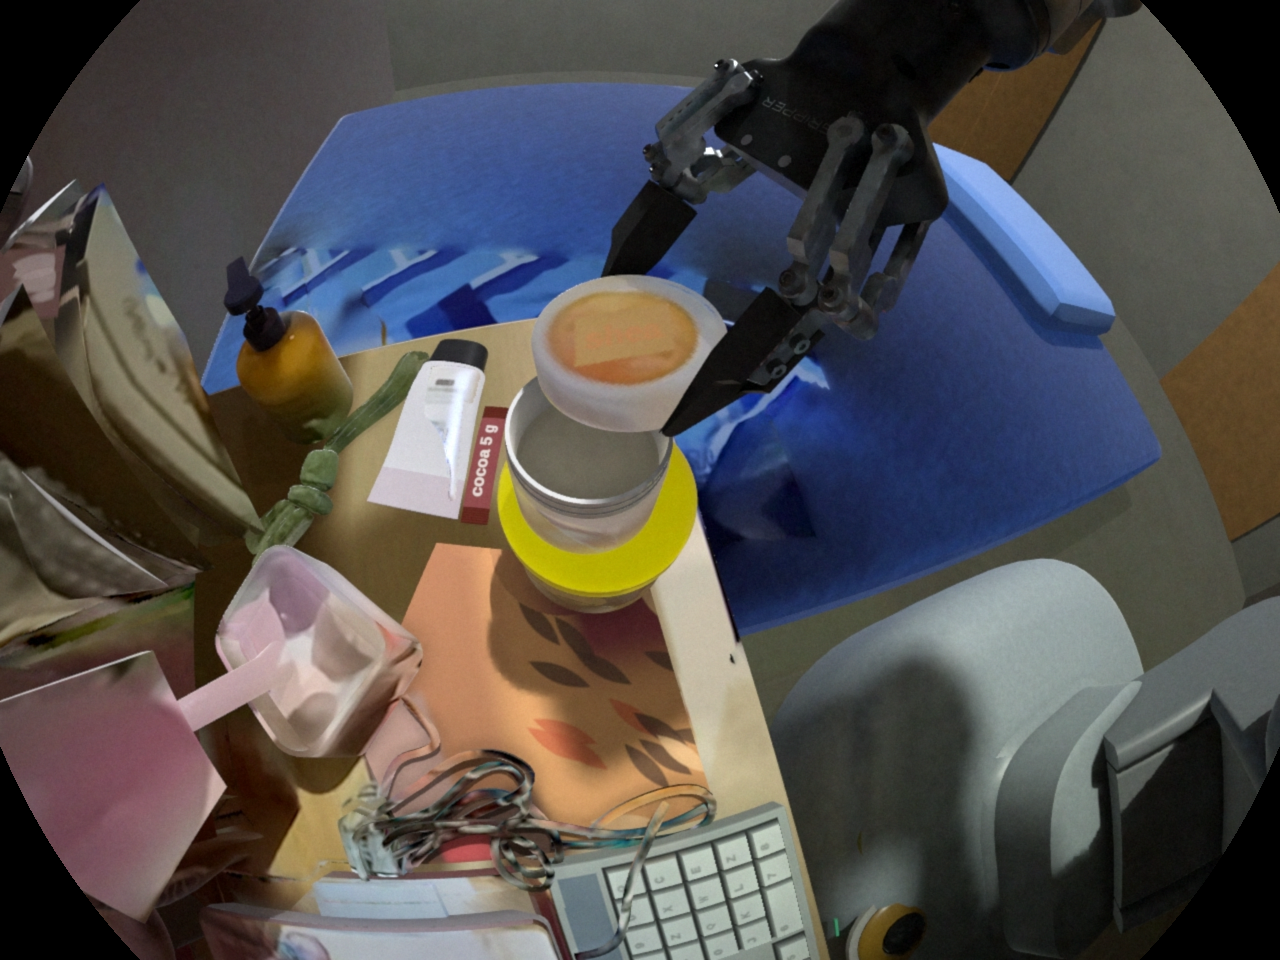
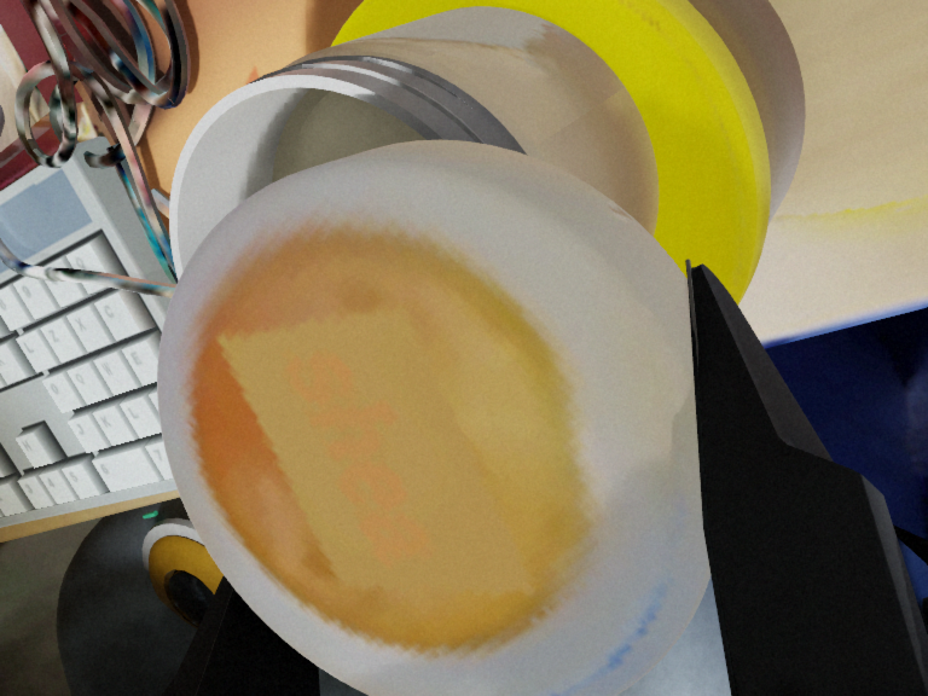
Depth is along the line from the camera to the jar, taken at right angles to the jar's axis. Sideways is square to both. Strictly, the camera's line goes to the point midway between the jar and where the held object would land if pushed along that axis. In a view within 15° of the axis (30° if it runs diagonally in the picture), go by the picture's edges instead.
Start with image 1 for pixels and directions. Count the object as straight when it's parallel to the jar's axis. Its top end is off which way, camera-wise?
Away from the camera.
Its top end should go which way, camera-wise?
Toward the camera.
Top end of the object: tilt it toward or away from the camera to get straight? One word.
toward
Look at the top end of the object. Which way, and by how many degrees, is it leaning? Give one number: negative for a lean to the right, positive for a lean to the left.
+7°
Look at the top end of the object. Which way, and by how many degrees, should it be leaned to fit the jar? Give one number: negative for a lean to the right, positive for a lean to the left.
-7°
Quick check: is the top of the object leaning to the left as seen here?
Yes.
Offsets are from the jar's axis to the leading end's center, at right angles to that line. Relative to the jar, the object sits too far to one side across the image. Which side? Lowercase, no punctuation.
right
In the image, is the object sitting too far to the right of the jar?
Yes
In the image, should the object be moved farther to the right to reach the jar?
No
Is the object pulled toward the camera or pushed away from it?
pushed
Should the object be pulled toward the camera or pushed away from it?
pulled
